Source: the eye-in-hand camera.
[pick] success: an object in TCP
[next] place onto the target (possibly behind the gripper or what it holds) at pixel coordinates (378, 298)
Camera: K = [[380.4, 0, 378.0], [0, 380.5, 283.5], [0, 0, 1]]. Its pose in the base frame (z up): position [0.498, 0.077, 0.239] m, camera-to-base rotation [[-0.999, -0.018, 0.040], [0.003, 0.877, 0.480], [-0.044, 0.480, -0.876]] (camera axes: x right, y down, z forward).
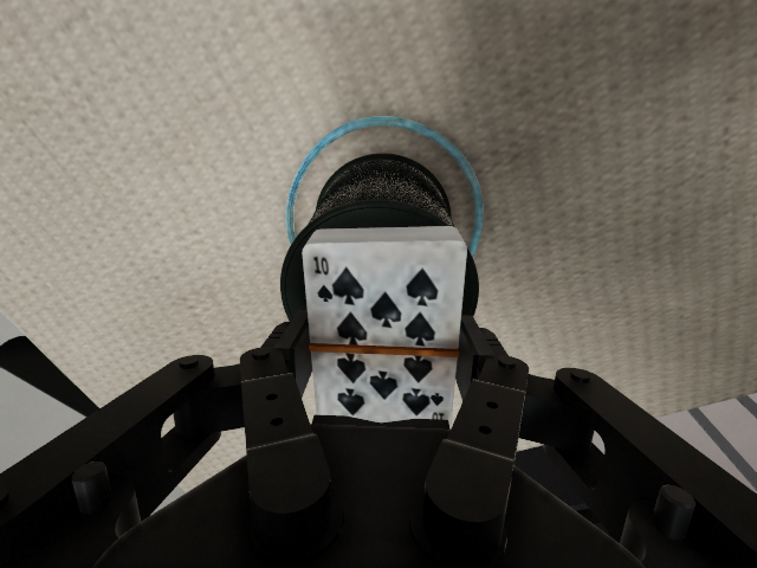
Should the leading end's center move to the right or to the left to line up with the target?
left
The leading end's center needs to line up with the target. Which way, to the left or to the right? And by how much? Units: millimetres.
left, 3.6 mm
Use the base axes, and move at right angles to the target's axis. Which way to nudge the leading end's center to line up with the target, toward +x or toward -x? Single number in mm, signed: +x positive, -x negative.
3.2
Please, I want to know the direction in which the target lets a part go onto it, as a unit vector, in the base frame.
[0.00, 0.00, -1.00]
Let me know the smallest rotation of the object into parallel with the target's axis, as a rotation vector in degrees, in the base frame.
[-5, 0, 0]
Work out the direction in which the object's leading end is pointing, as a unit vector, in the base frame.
[0.01, 0.09, -1.00]
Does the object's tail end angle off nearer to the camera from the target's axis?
yes
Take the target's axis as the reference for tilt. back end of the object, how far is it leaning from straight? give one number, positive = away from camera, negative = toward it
-5°
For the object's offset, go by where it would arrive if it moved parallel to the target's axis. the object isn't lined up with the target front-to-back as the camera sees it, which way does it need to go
forward, toward the camera
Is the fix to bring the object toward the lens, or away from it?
Toward the lens, 7.5 mm.
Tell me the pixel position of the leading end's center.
(385, 325)
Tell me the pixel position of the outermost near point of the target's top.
(384, 200)
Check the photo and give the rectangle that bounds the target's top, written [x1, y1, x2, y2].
[280, 200, 479, 374]
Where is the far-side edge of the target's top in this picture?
(373, 374)
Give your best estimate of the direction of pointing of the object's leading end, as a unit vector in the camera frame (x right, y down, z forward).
[0.04, -0.40, 0.91]
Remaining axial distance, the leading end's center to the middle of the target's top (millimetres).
9.0 mm
